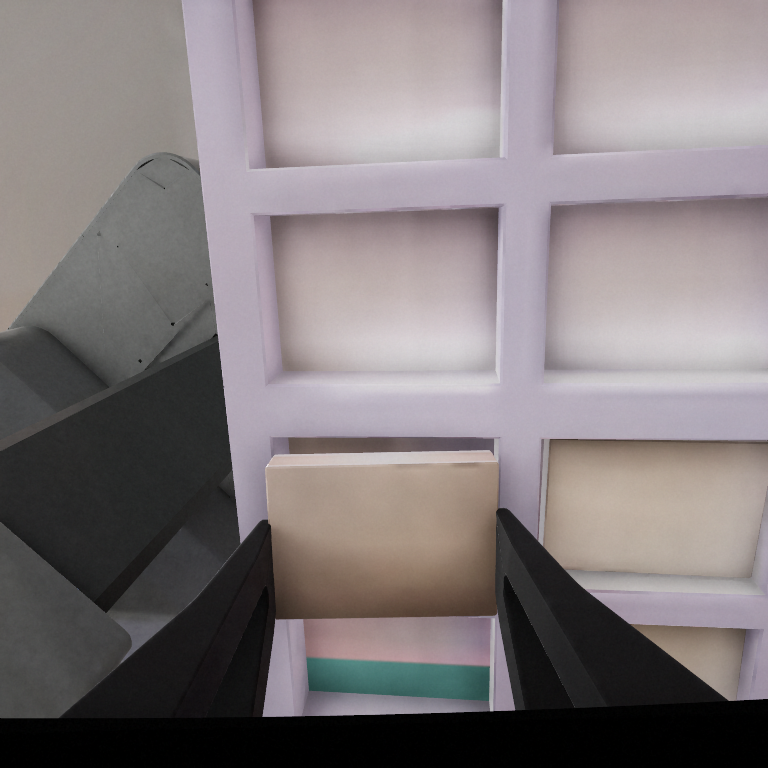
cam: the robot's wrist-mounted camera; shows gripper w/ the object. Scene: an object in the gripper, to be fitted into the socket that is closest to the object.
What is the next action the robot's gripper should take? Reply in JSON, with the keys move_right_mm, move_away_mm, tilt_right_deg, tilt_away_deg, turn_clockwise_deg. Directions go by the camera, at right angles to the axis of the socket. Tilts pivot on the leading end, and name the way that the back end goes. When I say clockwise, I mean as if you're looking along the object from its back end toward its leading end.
{"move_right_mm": -0.2, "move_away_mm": -0.3, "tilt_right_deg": -4, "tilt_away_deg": 7, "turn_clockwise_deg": 0}
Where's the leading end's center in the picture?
[383, 525]
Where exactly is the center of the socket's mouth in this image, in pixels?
[385, 513]
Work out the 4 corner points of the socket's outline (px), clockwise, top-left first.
[270, 436], [500, 438], [496, 587], [283, 580]
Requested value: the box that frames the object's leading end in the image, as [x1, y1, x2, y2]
[273, 449, 491, 597]
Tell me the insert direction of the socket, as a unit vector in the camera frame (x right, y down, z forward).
[0.11, -0.27, 0.96]
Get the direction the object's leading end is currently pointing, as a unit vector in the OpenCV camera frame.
[0.01, -0.17, 0.99]
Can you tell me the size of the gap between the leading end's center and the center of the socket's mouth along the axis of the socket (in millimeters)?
5.5 mm
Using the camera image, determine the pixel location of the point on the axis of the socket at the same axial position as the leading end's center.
[383, 524]
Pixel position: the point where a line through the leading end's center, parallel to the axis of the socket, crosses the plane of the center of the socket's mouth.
[386, 514]
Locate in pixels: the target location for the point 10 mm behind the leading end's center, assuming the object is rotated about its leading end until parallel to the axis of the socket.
[379, 547]
